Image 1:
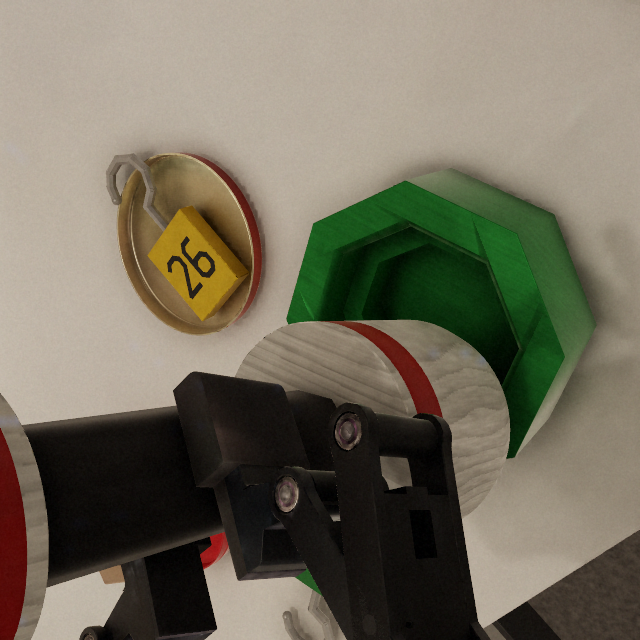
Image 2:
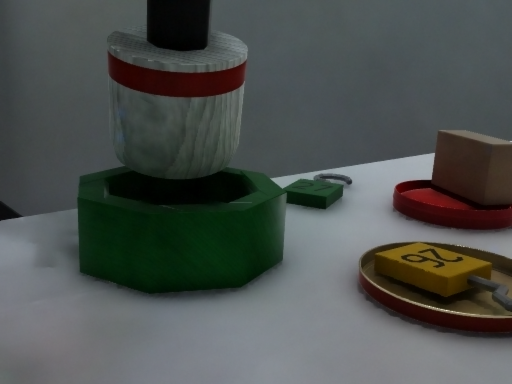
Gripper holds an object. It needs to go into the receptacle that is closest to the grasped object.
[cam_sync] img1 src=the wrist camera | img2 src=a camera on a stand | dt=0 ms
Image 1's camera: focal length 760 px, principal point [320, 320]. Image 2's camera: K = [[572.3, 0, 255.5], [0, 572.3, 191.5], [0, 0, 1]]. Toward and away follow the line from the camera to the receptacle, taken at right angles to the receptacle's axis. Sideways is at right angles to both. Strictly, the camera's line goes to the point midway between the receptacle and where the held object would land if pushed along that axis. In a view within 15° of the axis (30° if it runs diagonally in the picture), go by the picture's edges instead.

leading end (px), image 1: [422, 420]
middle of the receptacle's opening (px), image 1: [409, 335]
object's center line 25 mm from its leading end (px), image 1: [366, 432]
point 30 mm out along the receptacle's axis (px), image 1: [349, 372]
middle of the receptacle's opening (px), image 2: [181, 183]
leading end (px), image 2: [174, 151]
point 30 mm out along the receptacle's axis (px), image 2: [182, 106]
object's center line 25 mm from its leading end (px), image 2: [176, 94]
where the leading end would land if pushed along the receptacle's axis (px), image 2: [174, 171]
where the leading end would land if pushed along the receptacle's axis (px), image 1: [437, 408]
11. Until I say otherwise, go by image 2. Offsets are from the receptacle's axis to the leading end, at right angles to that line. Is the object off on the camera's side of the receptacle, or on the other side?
the other side
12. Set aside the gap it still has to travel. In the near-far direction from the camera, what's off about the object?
It's too far from the camera.
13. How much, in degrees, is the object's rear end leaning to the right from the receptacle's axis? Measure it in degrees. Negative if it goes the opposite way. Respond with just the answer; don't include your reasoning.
+1
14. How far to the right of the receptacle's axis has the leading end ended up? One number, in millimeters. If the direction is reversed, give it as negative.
-2.7
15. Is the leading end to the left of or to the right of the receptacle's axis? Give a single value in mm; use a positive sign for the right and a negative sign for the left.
-2.7
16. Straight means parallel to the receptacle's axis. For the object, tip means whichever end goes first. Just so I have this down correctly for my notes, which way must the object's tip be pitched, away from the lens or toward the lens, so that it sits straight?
Toward
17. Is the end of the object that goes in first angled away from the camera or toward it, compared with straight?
away
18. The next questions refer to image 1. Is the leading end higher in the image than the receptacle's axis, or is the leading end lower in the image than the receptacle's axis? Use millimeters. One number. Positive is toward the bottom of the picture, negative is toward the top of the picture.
+20.0
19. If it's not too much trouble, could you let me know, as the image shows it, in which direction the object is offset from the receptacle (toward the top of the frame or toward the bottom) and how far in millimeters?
Toward the bottom of the frame, 20.0 mm
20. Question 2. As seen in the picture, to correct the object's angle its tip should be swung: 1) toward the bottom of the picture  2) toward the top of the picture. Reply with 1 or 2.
2
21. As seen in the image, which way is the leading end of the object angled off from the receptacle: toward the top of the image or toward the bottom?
bottom
